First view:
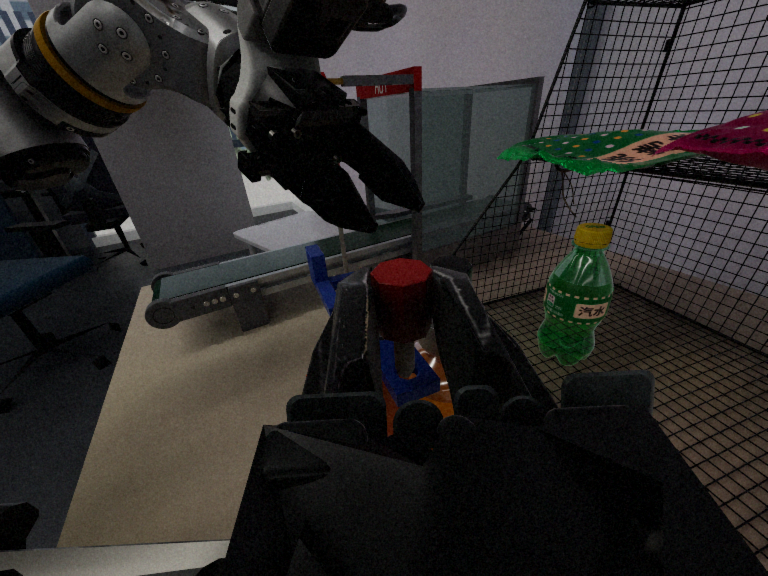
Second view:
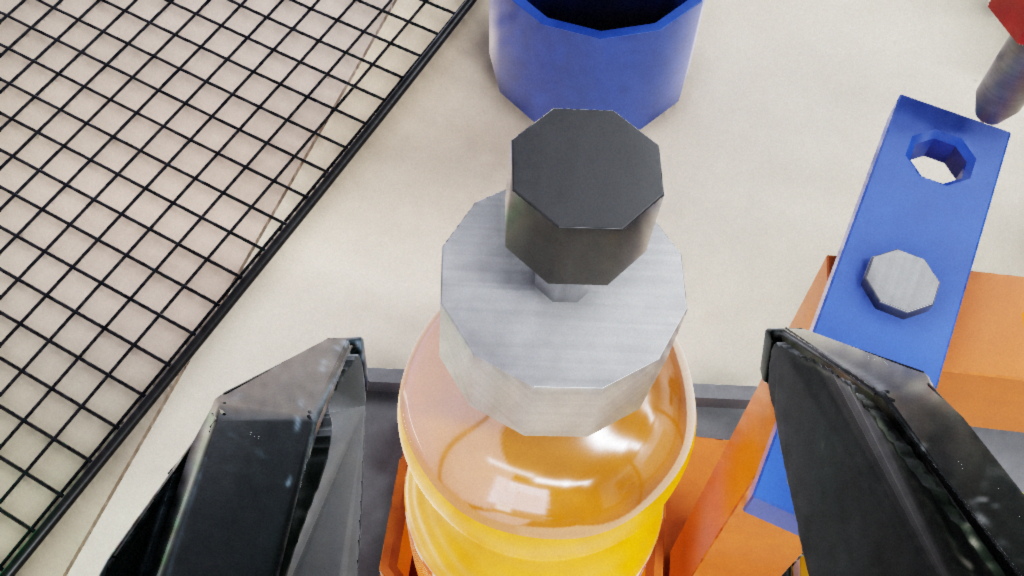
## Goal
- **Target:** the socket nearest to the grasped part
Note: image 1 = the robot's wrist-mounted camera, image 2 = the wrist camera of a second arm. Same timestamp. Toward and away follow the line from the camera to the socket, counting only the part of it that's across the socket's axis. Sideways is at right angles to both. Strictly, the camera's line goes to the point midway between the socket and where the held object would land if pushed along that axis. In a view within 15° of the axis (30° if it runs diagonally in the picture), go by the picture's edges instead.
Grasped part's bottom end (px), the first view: [405, 374]
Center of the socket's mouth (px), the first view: [407, 369]
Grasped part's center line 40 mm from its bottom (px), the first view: [401, 276]
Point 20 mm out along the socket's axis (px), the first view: [405, 328]
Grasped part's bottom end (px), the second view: [988, 115]
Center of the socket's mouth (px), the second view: [940, 157]
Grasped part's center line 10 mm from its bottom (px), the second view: [1017, 70]
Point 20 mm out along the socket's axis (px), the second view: [994, 69]
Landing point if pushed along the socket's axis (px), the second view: [974, 136]
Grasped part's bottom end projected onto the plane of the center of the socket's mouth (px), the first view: [405, 384]
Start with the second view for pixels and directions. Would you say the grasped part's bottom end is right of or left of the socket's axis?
Right
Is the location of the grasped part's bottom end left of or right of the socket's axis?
Right
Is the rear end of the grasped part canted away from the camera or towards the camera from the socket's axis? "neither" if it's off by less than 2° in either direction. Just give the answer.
neither
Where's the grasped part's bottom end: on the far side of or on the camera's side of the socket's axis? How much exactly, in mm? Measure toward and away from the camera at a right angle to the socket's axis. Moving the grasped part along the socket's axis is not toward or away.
Far side, 7.1 mm
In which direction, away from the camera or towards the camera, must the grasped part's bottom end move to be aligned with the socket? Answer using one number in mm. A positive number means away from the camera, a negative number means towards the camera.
-7.1
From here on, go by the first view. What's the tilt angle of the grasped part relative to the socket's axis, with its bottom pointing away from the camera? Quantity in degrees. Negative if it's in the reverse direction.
1
